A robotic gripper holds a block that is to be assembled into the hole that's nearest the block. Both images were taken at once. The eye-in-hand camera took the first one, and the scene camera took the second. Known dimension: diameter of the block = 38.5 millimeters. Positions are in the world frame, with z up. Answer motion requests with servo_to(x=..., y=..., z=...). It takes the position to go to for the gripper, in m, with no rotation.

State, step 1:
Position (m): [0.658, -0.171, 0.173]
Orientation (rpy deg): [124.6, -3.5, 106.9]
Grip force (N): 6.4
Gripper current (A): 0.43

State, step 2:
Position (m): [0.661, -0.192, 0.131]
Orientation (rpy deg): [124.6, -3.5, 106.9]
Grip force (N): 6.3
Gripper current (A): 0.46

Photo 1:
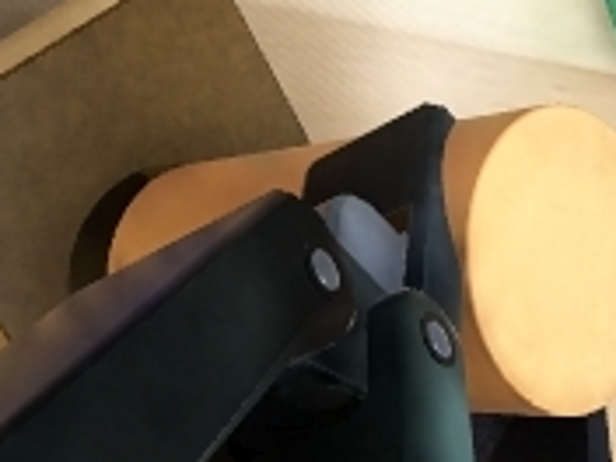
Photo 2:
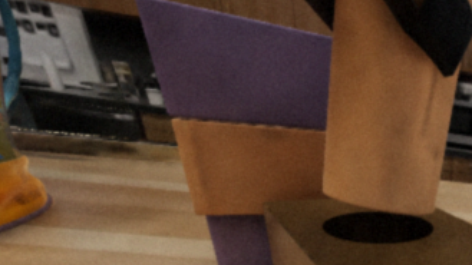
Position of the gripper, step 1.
[0.658, -0.171, 0.173]
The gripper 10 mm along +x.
servo_to(x=0.671, y=-0.192, z=0.131)
